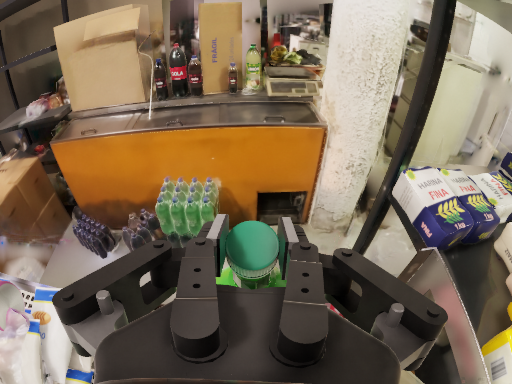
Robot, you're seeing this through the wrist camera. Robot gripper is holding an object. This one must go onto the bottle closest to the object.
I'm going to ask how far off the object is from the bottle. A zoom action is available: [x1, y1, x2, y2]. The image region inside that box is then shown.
[200, 210, 300, 310]
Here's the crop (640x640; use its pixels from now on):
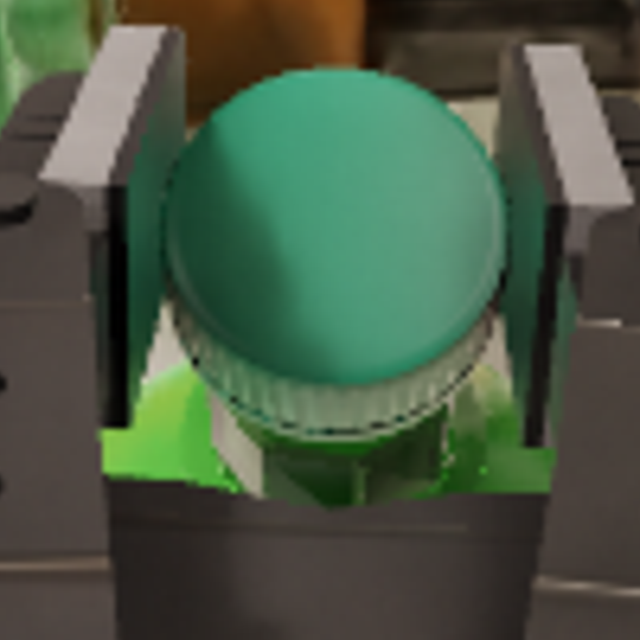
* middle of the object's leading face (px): (333, 282)
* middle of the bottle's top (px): (335, 360)
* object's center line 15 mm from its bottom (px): (336, 223)
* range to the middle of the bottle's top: 16.6 cm
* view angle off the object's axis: 20°
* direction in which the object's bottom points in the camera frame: [-0.03, 0.56, 0.83]
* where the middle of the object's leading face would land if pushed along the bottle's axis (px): (332, 356)
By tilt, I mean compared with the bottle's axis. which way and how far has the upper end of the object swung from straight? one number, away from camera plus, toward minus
-16°
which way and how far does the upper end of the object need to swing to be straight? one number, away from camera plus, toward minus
+16°
